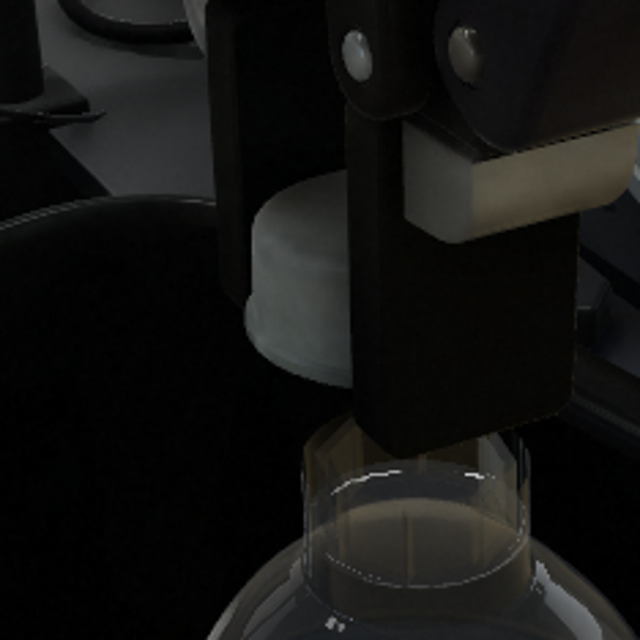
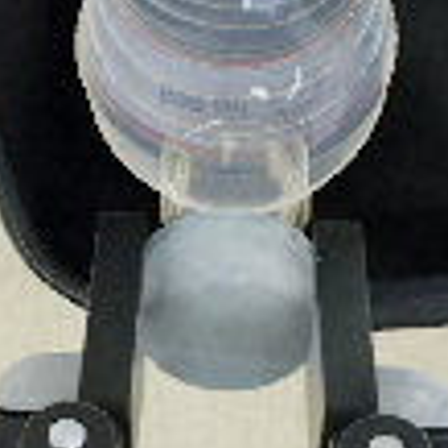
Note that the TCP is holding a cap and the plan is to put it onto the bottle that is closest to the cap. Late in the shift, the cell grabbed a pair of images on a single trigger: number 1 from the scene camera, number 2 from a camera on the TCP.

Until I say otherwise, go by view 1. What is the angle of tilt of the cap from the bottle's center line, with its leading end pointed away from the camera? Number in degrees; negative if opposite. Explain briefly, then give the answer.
If it were straight, the cap would be seen about 60° from end-on
It's seen about 61° from end-on
Its tail end leans 61 - 60 = 1° away from the camera, so its leading end points towards the camera
=> -1

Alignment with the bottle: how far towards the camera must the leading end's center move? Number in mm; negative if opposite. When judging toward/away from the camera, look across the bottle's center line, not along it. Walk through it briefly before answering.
View 1: leading end at (382, 320), bottle at (414, 457)
View 2: leading end at (229, 277), bottle at (234, 211)
Let g be the gap along the axis, d the offset away from view 1's camera, and s the offset to the right in view 1
s ≈ -2.9 mm
In view 1 it looks 14.6 mm out along the axis: 0.83 g + 0.55 d = 14.6
In view 2 it looks -0.8 mm across the axis (right is positive): 0.86 d - 0.51 s = -0.8
Solving: g = 19.3 mm, d = -2.6 mm
=> -2.6
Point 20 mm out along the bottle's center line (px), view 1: (409, 301)
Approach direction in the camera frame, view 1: [0.11, 0.89, 0.44]
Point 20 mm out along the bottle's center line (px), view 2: (234, 298)
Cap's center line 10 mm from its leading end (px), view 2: (228, 326)
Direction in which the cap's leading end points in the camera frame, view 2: [-0.02, -0.75, 0.66]
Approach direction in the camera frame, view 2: [-0.03, -0.74, 0.67]
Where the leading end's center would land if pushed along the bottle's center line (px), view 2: (230, 194)
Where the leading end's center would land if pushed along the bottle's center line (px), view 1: (388, 470)
